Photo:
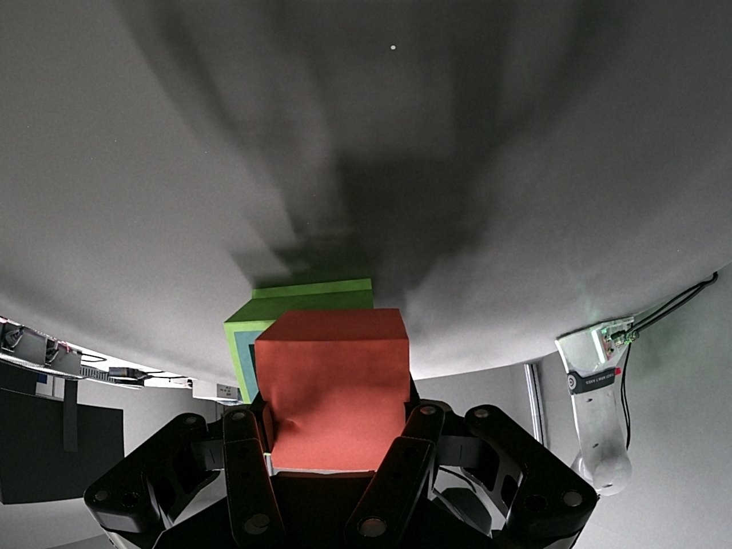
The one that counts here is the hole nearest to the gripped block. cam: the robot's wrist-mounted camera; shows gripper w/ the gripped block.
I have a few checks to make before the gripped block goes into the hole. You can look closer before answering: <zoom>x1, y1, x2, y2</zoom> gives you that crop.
<zoom>140, 170, 510, 540</zoom>
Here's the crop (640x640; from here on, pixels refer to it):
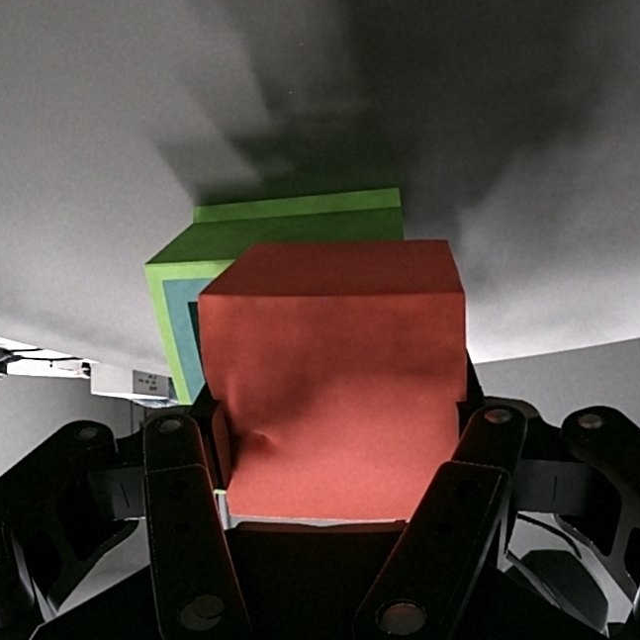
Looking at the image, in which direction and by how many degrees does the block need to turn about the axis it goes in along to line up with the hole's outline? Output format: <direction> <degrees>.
counterclockwise 3
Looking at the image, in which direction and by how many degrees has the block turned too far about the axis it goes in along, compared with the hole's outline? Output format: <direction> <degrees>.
clockwise 3
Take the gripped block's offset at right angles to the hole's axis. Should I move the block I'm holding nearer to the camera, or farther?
I should move it farther.
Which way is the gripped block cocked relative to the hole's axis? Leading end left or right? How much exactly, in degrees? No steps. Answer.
right, 1 degree
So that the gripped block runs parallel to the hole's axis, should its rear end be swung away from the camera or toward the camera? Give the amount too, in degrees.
away, 5 degrees
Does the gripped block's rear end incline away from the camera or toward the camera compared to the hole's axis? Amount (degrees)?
toward, 5 degrees
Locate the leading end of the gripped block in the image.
(355, 338)
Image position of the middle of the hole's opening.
(290, 383)
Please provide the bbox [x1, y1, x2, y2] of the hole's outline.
[185, 291, 389, 454]
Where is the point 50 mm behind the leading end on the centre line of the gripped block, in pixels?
(345, 418)
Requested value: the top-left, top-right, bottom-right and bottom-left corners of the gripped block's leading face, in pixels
(252, 242), (450, 237), (450, 420), (271, 423)
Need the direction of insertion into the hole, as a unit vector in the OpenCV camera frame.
[-0.01, -0.20, 0.98]
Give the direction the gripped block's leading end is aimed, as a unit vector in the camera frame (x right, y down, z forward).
[-0.01, -0.12, 0.99]
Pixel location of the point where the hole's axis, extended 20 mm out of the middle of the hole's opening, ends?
(281, 415)
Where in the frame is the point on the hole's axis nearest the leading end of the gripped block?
(287, 391)
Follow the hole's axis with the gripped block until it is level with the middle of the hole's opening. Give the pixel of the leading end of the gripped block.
(355, 330)
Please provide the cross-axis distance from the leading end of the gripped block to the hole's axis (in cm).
3.2 cm
